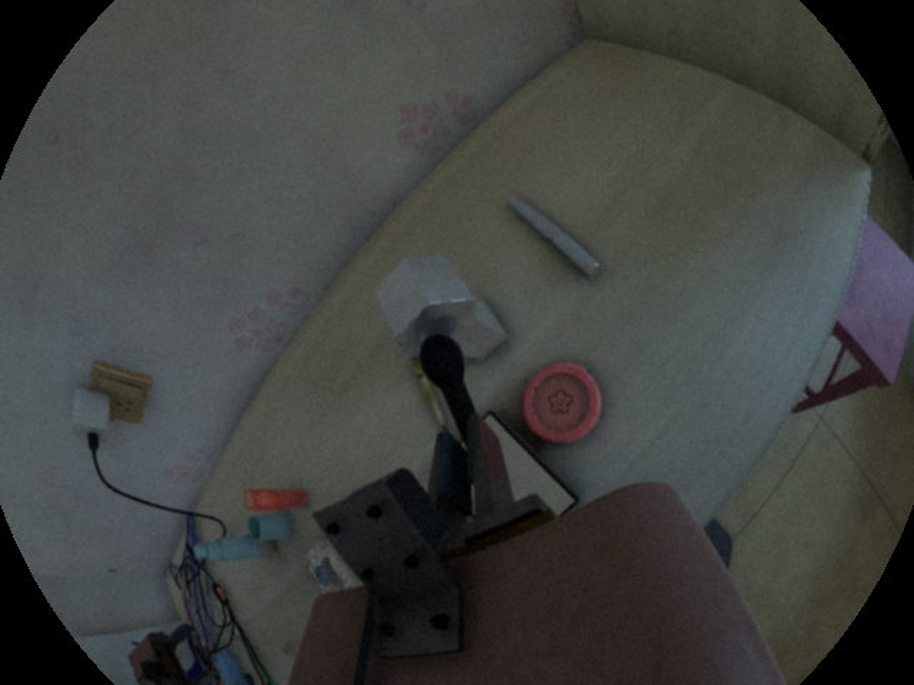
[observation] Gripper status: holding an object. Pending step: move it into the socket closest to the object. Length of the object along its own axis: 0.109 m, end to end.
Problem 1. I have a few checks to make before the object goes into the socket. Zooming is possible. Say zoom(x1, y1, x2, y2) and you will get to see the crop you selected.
zoom(330, 280, 500, 450)
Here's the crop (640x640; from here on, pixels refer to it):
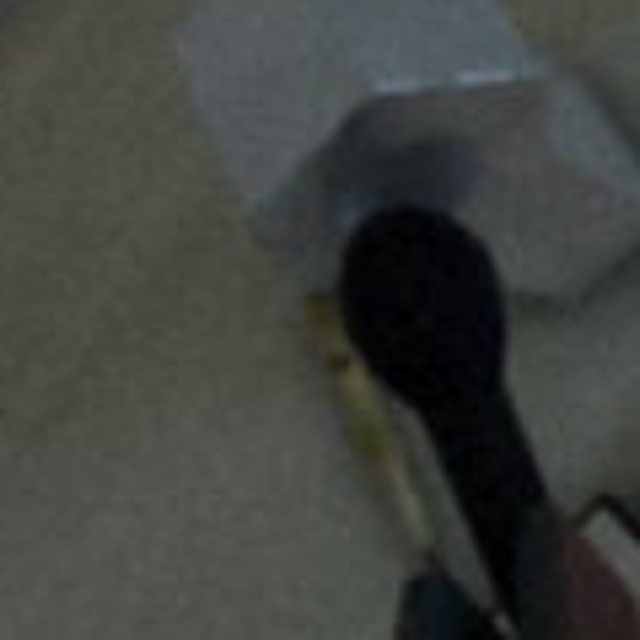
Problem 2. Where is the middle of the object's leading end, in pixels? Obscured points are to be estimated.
x=387, y=218
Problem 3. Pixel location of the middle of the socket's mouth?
x=412, y=190
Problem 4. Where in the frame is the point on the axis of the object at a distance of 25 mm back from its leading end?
x=435, y=337
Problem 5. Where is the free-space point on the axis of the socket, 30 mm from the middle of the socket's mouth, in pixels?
x=489, y=329
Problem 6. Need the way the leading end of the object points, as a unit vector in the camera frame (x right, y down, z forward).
[-0.35, -0.78, 0.52]
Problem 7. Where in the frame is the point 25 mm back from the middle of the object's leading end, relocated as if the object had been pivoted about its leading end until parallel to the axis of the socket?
x=449, y=336
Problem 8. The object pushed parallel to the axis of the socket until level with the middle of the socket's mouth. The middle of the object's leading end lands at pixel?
x=380, y=206
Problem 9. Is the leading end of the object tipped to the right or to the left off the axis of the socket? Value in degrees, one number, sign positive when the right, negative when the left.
5
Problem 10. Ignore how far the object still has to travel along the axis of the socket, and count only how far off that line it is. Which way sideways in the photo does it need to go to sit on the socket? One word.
right
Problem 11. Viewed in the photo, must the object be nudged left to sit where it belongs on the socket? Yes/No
No
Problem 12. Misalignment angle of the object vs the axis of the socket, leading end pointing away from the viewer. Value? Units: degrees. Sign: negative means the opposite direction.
4
